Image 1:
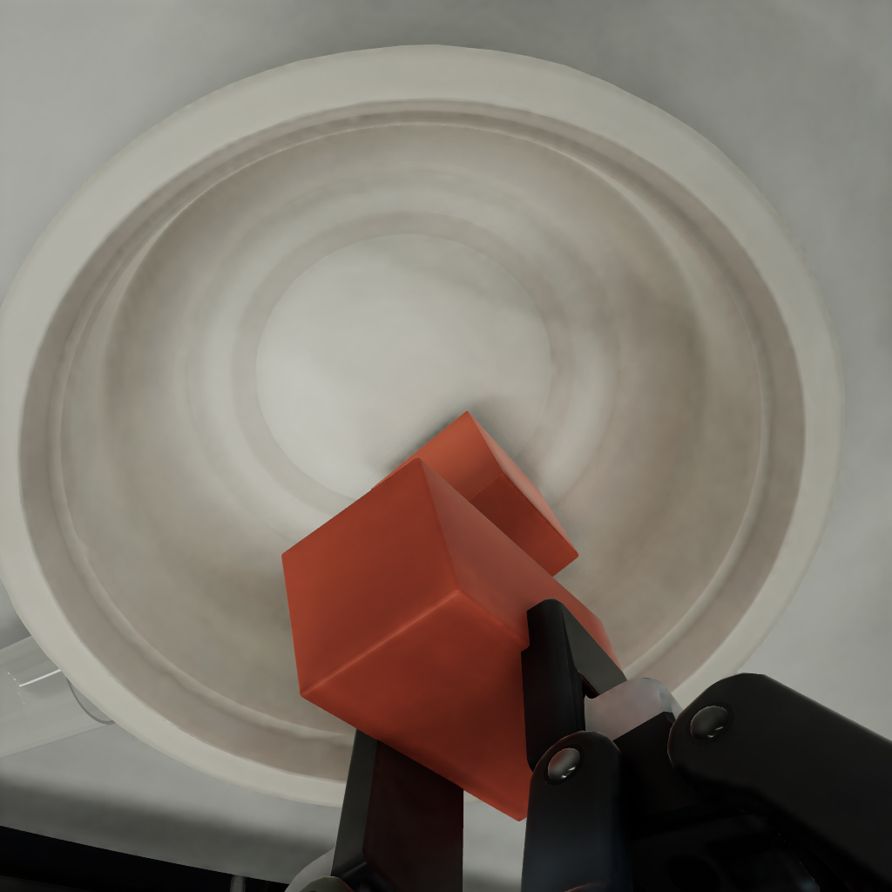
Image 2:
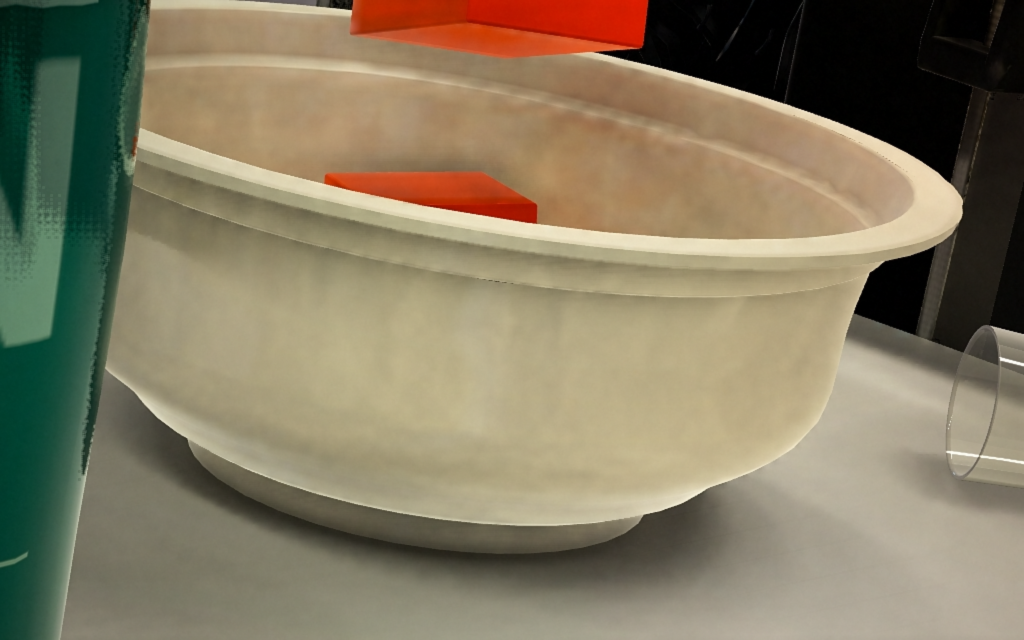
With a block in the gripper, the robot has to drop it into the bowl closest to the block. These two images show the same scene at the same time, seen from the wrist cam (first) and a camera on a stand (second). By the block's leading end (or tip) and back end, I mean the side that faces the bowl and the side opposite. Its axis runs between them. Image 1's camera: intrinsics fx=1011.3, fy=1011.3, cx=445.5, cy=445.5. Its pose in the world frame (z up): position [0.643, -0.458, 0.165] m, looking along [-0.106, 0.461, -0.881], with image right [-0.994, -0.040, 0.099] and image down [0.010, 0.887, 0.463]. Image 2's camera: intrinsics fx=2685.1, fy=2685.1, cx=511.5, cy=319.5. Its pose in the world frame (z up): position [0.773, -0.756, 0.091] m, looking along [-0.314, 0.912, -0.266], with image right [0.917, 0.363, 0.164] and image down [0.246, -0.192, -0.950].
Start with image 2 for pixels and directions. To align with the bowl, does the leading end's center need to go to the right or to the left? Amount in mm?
0 mm
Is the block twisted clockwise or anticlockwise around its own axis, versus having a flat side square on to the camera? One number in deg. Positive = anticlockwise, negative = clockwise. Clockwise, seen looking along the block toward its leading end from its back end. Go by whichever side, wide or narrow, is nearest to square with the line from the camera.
20
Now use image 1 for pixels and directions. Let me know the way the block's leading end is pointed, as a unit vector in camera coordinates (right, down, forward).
[-0.21, -0.63, 0.74]
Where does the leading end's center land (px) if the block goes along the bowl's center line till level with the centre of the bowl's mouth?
[447, 560]
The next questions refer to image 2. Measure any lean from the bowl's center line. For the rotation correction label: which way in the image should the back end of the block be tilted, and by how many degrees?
Right, 3°
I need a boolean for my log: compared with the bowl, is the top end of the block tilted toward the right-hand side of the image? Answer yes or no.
no
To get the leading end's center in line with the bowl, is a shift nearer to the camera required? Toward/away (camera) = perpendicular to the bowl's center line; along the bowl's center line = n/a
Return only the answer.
yes
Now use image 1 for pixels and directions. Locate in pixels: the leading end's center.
[452, 588]
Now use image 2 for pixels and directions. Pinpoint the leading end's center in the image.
[488, 42]
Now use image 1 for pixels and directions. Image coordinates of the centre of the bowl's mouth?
[425, 502]
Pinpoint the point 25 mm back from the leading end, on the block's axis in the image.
[486, 703]
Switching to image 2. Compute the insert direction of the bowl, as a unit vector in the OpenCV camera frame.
[-0.16, 0.95, 0.27]
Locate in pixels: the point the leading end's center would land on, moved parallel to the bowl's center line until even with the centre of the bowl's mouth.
[479, 95]
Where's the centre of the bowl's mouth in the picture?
[476, 111]
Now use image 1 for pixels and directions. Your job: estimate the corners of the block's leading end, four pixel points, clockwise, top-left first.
[278, 552], [417, 454], [600, 618], [480, 693]
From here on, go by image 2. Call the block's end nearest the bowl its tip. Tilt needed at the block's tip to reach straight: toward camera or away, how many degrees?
Away, 14°
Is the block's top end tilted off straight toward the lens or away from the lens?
Away from the lens, 14 degrees.
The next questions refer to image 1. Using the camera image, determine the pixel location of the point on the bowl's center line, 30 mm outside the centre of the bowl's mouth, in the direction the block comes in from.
[441, 601]
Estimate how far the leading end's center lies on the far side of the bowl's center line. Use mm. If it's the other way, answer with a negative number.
13
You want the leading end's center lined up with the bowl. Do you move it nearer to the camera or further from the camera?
nearer
